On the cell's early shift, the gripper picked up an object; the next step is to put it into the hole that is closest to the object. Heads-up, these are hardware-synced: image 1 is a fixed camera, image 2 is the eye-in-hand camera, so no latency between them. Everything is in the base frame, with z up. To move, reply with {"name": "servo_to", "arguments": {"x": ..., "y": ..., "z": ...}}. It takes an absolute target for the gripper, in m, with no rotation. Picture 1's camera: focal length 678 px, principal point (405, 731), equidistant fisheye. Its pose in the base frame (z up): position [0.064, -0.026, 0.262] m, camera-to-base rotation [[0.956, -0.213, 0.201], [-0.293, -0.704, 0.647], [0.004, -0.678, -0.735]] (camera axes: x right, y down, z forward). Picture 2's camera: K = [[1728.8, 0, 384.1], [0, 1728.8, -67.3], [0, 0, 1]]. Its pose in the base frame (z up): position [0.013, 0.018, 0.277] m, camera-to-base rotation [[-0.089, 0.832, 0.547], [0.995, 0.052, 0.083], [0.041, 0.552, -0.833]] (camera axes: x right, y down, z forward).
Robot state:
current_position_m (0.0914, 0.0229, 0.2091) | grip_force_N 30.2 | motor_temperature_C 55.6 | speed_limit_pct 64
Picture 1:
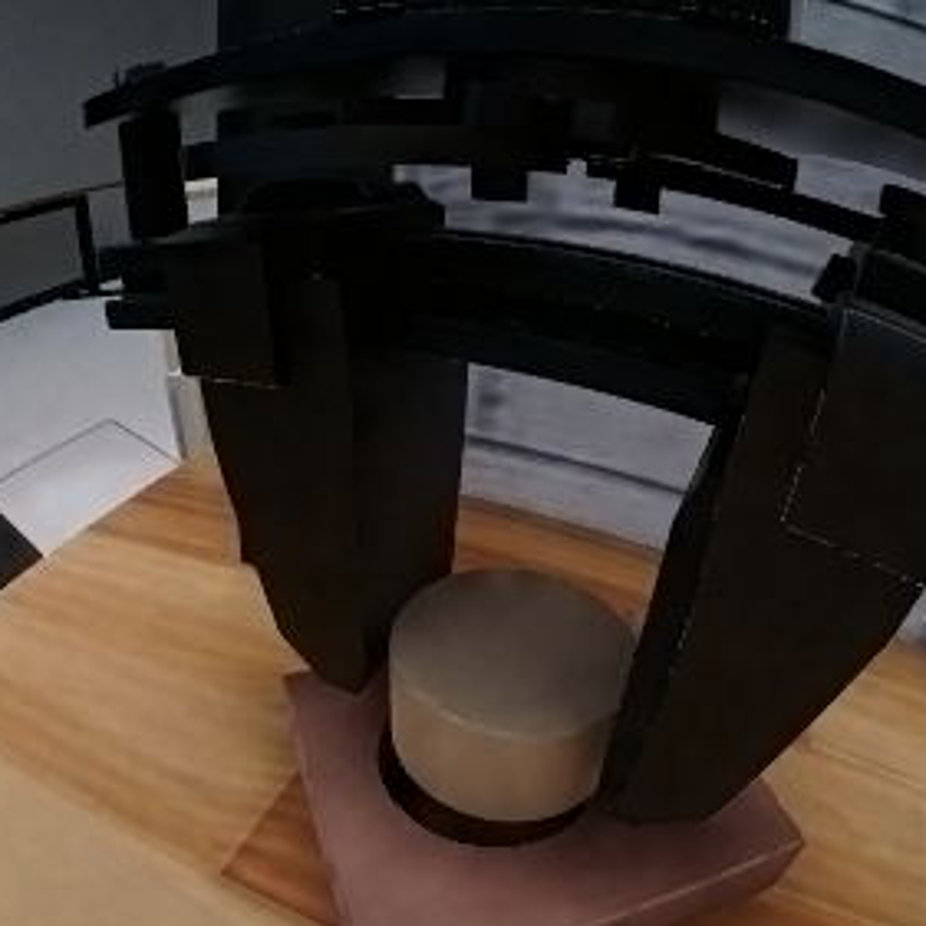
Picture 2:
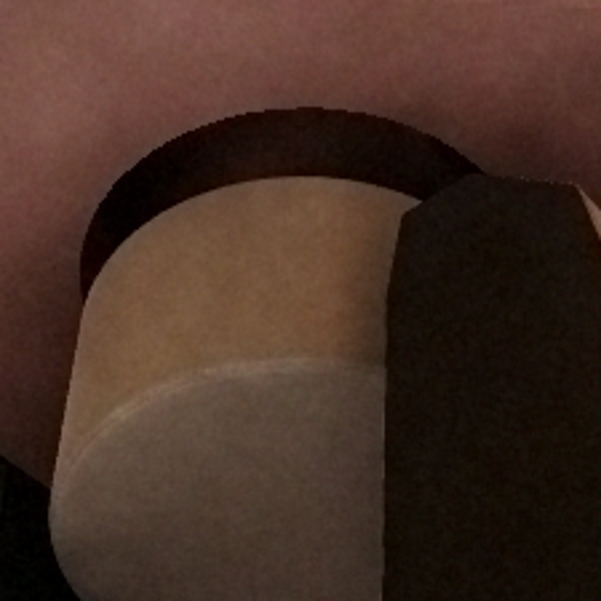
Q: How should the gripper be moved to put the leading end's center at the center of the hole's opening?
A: {"name": "servo_to", "arguments": {"x": 0.0898, "y": 0.0228, "z": 0.2057}}
